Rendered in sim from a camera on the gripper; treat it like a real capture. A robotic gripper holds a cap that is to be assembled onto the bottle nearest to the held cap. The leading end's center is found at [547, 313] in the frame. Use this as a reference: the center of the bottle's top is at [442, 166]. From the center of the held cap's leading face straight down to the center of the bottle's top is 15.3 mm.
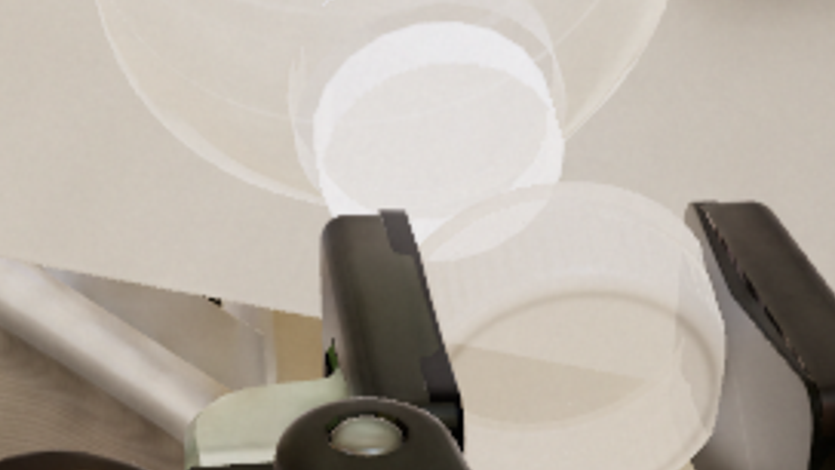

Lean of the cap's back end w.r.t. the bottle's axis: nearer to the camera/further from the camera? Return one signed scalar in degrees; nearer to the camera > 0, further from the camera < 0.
0
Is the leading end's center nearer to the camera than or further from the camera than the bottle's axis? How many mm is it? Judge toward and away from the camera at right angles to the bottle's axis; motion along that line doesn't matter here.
6.5 mm further
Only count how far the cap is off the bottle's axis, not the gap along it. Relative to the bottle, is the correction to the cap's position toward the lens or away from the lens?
Toward the lens
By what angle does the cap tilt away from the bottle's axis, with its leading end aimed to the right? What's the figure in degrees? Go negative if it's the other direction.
1
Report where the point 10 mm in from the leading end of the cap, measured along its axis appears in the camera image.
[568, 392]
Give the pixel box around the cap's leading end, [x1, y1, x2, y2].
[384, 180, 711, 433]
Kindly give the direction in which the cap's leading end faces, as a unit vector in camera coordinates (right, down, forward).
[-0.06, -0.65, 0.75]
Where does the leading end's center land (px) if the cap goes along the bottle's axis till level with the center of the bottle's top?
[516, 206]
